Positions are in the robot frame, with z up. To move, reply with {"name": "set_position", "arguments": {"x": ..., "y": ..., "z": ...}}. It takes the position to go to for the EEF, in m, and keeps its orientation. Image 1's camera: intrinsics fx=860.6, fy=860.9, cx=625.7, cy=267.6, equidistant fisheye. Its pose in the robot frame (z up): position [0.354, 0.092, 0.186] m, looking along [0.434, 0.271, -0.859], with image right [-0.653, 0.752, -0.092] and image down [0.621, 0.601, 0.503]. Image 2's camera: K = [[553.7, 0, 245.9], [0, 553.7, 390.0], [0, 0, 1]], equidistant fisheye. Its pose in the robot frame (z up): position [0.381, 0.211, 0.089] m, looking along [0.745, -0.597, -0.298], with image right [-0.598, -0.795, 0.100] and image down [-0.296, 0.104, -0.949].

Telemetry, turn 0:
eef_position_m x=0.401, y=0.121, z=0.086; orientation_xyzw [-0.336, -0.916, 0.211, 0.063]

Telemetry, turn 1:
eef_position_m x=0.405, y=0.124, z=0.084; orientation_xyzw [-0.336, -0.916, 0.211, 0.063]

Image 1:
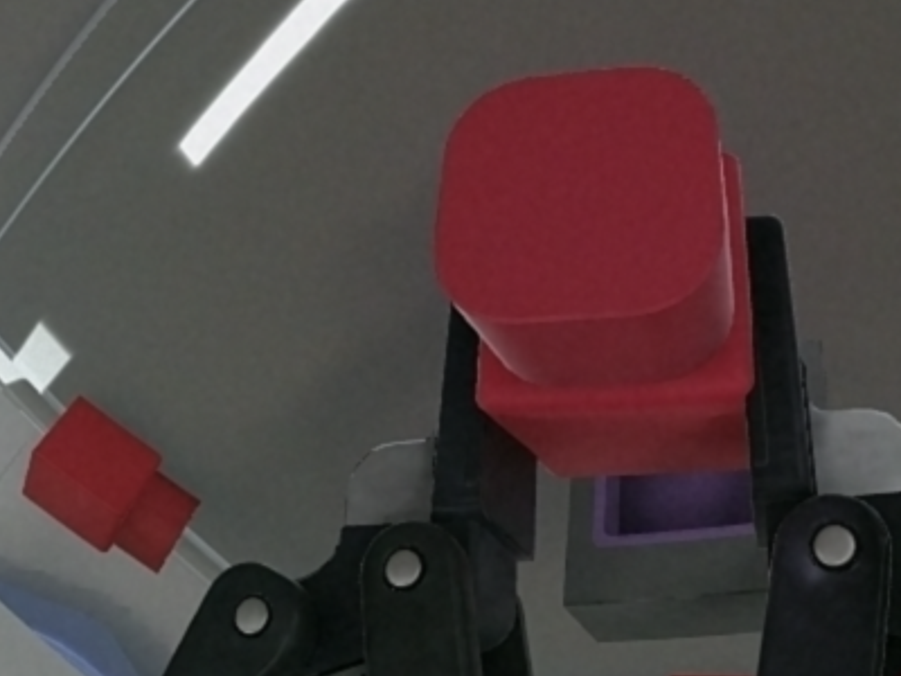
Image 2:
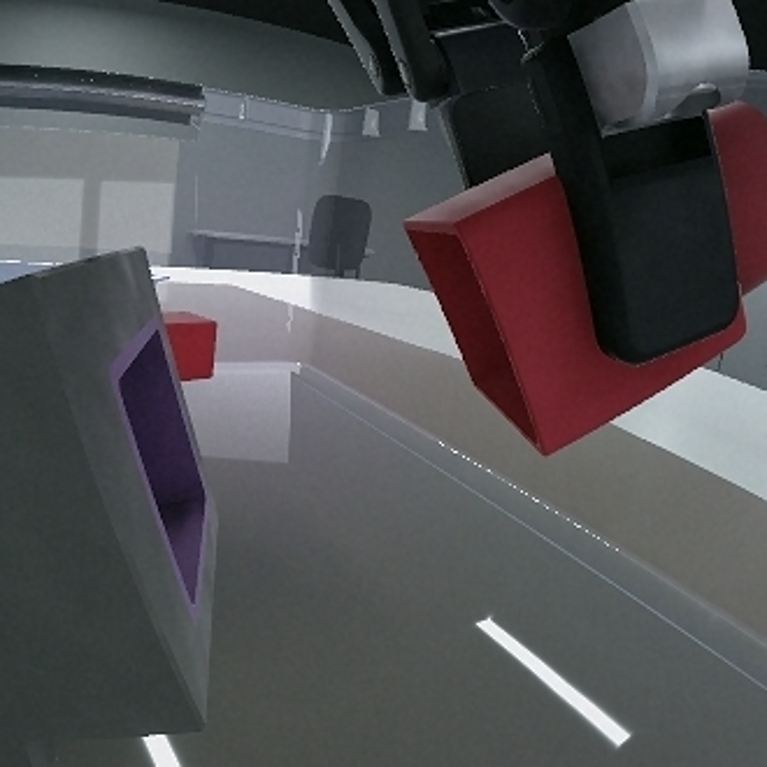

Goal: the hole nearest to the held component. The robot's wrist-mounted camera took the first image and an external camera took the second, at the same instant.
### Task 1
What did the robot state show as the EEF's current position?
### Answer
x=0.405, y=0.124, z=0.084
